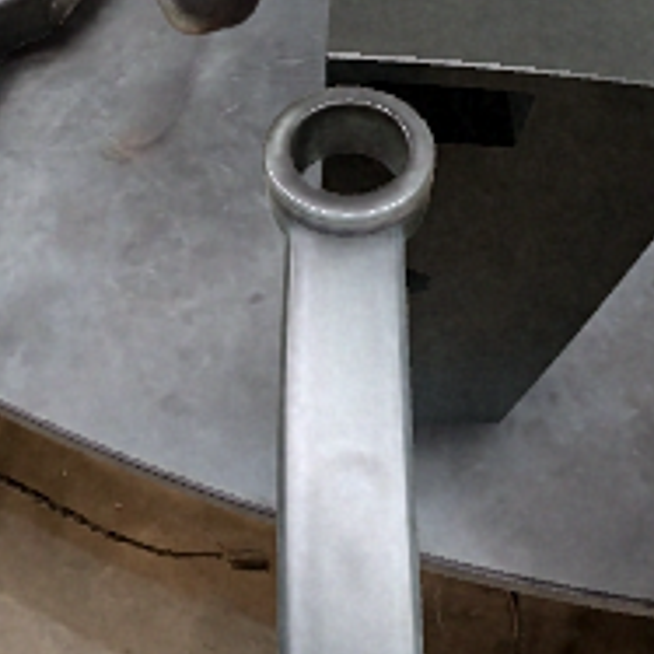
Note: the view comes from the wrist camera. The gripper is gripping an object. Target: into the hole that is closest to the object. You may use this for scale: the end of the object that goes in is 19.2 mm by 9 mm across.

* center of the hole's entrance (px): (447, 116)
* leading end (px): (350, 109)
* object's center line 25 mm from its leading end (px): (346, 288)
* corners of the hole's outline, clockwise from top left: (368, 81), (536, 93), (515, 147), (361, 138)
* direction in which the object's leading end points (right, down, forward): [-0.02, -0.84, 0.54]
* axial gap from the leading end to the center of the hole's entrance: 1.1 mm
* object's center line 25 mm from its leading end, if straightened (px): (347, 289)
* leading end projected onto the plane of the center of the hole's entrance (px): (350, 103)

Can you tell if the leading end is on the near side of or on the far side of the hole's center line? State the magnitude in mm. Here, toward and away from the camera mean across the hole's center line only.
3.2 mm to the near side

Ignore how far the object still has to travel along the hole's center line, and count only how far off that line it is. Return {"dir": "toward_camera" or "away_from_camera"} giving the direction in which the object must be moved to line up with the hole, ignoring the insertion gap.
{"dir": "away_from_camera"}

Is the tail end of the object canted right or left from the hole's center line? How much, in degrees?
0 deg
